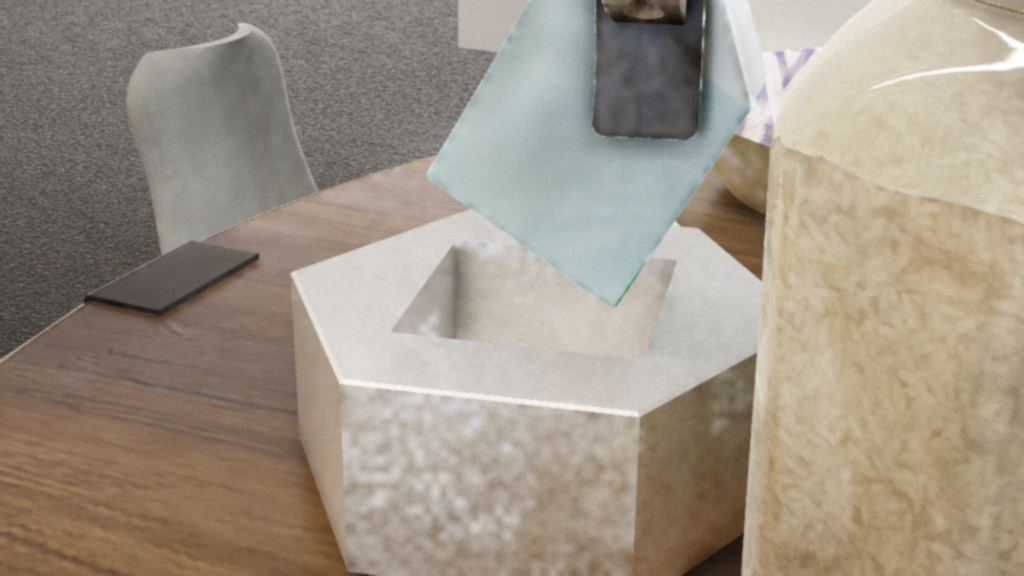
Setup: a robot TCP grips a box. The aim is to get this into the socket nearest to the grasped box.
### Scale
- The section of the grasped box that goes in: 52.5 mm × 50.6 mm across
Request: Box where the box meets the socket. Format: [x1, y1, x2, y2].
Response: [300, 10, 760, 470]
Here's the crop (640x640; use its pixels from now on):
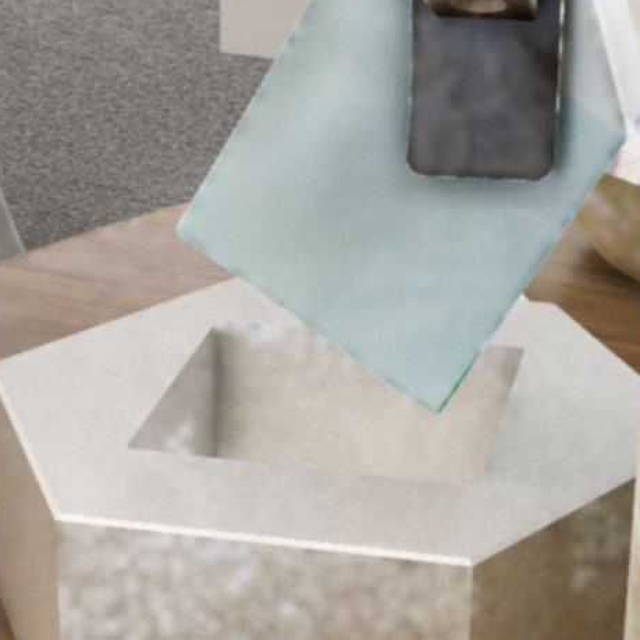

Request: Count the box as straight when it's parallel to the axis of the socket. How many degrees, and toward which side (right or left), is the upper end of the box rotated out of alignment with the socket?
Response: 31.0° to the right

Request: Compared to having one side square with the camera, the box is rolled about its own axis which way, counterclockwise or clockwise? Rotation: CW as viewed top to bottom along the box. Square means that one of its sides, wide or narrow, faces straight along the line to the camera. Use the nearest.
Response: clockwise

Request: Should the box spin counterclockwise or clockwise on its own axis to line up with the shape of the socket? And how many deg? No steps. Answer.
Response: 1.1° counterclockwise

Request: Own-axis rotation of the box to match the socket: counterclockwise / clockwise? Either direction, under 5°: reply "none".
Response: none

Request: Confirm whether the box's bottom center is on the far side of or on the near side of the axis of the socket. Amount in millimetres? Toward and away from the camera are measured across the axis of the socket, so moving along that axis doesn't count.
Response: 4.4 mm to the far side

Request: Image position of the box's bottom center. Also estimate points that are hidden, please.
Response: (330, 292)

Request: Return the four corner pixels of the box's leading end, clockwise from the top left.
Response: (163, 240), (242, 180), (476, 337), (434, 422)

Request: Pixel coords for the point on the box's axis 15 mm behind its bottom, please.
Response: (379, 219)

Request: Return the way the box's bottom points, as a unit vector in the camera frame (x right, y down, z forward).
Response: [-0.52, 0.78, 0.34]

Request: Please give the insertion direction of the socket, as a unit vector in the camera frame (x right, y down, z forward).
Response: [-0.01, 0.92, 0.39]

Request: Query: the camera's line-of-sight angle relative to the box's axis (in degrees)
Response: 72.7

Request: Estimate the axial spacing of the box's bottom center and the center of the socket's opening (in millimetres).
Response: 16.8

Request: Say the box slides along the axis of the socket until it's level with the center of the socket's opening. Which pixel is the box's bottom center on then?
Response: (329, 385)

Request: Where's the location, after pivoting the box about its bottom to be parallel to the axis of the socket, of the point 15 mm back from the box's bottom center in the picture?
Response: (332, 205)
